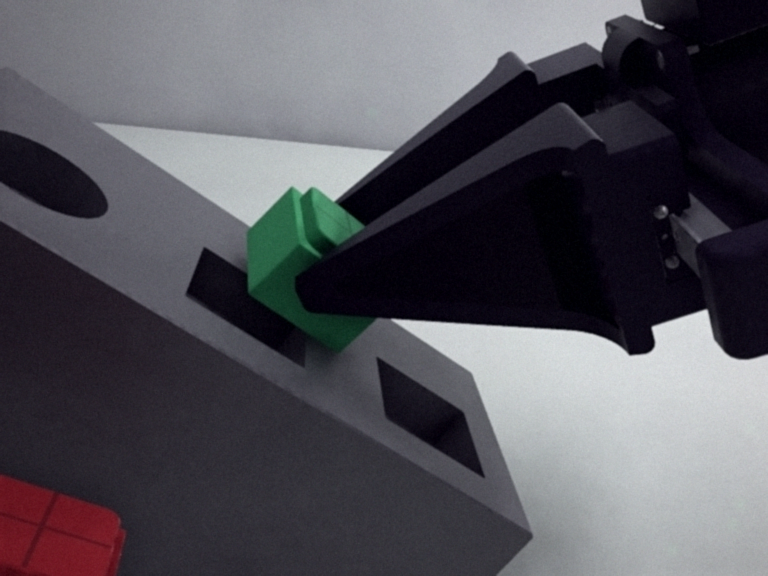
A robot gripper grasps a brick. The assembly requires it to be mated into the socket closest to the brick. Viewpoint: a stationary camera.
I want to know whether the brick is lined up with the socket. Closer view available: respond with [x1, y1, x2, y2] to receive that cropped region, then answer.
[120, 130, 420, 430]
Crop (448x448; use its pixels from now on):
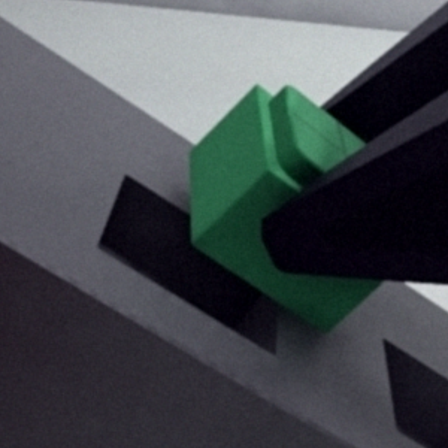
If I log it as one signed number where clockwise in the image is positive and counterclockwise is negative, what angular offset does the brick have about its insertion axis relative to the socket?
-11°
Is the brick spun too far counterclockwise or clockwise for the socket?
Counterclockwise
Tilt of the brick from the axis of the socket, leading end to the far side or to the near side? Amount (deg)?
far side, 3°
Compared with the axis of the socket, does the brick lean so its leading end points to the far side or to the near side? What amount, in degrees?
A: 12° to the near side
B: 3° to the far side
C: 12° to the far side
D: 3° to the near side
B
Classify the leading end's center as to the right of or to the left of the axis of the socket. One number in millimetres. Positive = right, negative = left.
6.4
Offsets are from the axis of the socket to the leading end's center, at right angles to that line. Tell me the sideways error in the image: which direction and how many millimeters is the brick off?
Right, 6.4 mm
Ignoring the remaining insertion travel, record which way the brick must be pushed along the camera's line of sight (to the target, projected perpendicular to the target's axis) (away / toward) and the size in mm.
Toward, 15.2 mm
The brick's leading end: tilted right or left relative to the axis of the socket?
left
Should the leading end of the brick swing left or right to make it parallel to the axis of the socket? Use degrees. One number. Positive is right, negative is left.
8
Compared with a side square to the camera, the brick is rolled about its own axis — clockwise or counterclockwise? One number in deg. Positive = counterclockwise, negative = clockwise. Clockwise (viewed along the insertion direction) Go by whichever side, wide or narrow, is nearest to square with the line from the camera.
27
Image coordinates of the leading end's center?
[256, 241]
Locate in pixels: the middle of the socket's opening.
[196, 260]
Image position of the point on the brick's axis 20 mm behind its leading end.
[330, 169]
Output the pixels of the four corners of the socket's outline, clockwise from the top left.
[125, 173], [278, 270], [276, 356], [96, 247]
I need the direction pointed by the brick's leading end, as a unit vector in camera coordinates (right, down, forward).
[-0.70, 0.64, 0.30]
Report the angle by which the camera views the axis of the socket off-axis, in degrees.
68°
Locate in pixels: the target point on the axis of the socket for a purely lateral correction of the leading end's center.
[209, 243]
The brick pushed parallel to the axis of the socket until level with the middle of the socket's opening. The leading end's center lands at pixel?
[244, 256]
